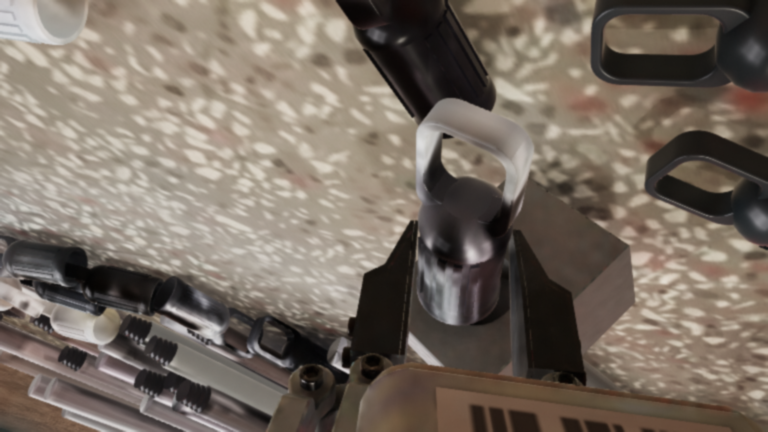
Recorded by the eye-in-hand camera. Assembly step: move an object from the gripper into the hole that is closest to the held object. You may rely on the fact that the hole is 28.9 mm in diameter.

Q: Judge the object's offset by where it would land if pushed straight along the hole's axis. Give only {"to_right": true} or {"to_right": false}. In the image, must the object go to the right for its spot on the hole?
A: {"to_right": true}
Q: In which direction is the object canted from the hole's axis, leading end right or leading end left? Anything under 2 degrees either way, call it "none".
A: left
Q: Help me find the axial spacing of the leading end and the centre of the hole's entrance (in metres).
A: 0.014 m
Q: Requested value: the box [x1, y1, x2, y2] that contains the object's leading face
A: [416, 254, 498, 326]
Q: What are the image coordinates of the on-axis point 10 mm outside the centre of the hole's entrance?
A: (472, 274)
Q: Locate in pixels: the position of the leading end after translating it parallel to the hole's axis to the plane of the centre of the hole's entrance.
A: (467, 307)
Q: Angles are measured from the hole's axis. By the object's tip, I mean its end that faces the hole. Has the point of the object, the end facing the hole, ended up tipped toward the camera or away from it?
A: Away from it
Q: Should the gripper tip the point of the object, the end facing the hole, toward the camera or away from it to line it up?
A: Toward the camera
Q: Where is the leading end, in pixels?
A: (457, 289)
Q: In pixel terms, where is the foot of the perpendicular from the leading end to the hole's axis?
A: (469, 269)
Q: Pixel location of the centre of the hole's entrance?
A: (478, 287)
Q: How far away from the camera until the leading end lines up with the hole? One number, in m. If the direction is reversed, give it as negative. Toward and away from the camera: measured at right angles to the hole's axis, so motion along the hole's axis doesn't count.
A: 0.005
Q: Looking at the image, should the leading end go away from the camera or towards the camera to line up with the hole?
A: away
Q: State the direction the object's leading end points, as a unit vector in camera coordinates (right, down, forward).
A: [0.03, 0.58, 0.82]
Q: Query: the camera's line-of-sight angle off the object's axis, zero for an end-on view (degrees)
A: 29 degrees
